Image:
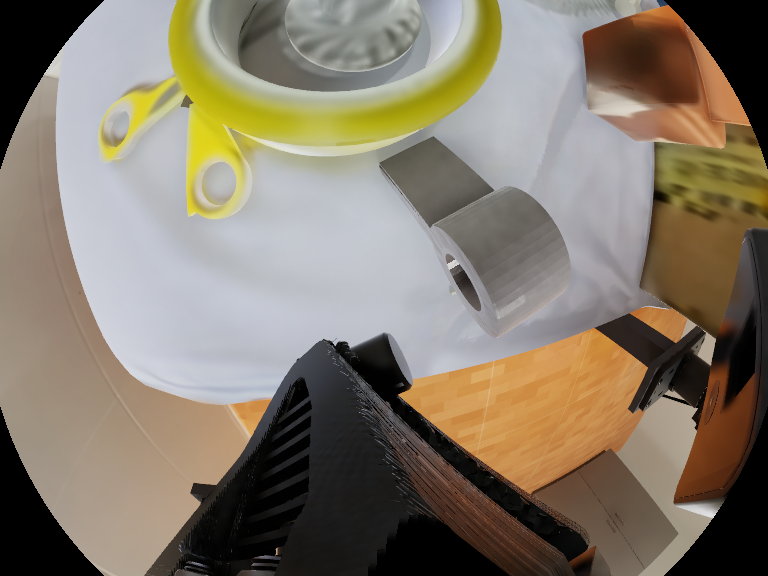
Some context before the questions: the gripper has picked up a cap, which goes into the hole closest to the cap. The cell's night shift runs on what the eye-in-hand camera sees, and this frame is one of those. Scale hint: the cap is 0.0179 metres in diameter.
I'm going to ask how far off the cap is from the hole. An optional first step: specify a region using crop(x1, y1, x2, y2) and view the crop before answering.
crop(330, 160, 560, 390)
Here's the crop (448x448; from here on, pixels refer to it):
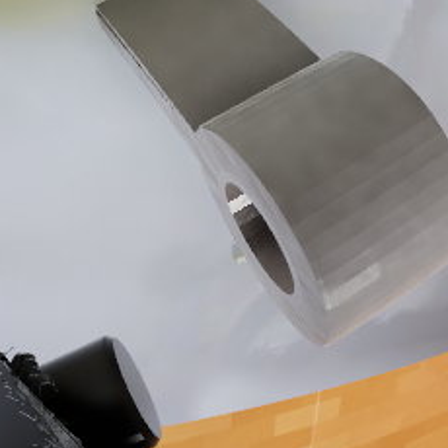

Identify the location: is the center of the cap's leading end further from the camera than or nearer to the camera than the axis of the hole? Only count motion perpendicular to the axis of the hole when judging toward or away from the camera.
Nearer

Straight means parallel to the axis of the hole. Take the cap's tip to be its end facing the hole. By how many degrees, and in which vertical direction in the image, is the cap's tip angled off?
4° down

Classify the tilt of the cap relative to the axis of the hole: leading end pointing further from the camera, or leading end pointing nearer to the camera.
Nearer

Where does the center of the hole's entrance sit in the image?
(258, 239)

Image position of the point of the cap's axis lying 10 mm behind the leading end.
(77, 414)

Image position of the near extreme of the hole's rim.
(269, 227)

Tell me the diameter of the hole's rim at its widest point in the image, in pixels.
130 px

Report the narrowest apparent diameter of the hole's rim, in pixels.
27 px

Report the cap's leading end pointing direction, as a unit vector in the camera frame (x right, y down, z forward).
[0.89, -0.44, -0.10]

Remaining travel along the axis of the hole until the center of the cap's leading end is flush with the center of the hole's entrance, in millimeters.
26.8 mm

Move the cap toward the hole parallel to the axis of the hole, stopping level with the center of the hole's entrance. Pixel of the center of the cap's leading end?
(297, 294)
